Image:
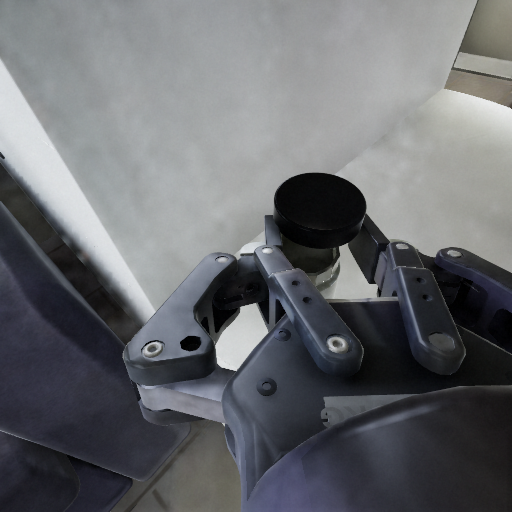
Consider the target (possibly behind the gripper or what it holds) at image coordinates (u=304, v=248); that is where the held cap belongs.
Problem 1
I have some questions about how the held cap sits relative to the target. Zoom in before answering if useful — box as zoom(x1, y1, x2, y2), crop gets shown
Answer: zoom(230, 160, 380, 310)
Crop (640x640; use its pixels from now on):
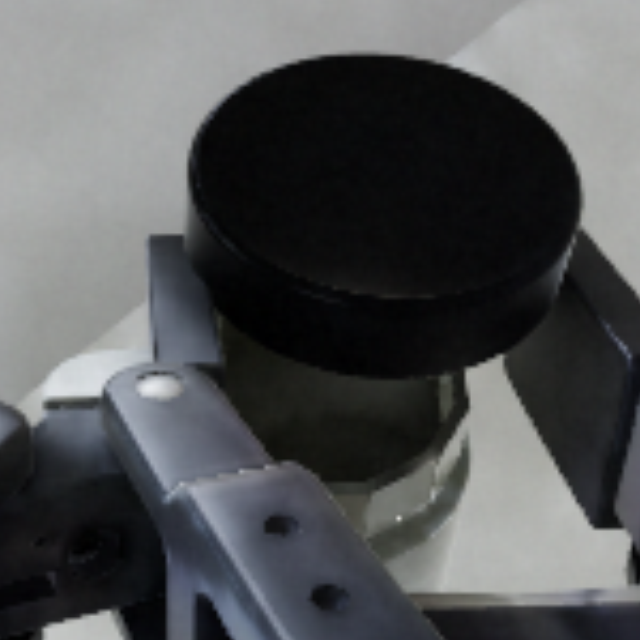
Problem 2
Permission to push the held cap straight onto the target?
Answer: No. Tilt the held cap's tail end 3° left, pivoting on its bottom. Shift the held cap 4.7 mm left and 4.2 mm towards the camera. Then push it straight on.
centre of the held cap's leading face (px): (370, 241)
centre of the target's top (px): (319, 379)
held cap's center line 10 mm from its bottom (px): (382, 178)
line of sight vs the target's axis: 42°
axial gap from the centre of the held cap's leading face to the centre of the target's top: 21.3 mm
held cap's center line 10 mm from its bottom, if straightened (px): (377, 177)
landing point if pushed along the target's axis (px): (357, 359)
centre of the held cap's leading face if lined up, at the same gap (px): (329, 262)
